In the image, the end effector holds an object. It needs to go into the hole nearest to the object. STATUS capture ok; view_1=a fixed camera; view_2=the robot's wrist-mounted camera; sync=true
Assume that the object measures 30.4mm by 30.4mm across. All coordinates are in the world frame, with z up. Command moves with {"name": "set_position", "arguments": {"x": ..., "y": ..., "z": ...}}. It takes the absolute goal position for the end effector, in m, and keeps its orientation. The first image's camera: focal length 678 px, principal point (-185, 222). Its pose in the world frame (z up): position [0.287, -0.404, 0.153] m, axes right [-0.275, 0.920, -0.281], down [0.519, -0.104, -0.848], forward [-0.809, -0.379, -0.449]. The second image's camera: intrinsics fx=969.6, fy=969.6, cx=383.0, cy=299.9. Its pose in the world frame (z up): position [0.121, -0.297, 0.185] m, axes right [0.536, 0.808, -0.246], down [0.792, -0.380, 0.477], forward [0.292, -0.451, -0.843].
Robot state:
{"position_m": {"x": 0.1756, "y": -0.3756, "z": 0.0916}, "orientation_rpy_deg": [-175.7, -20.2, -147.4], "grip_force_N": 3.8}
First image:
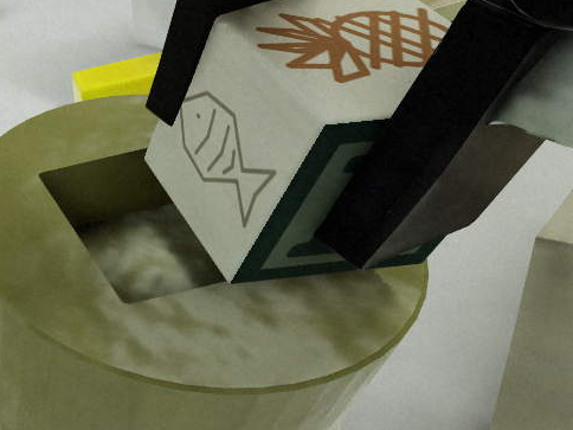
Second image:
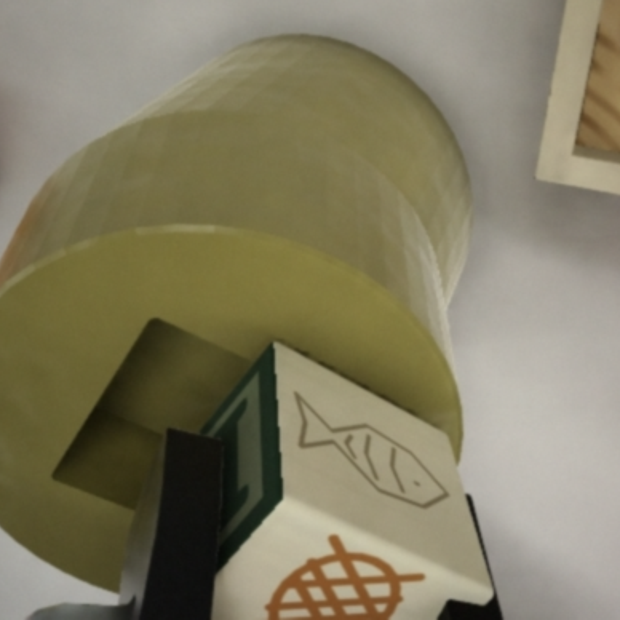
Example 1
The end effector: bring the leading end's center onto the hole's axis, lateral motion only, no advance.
{"name": "set_position", "arguments": {"x": 0.1709, "y": -0.3887, "z": 0.0954}}
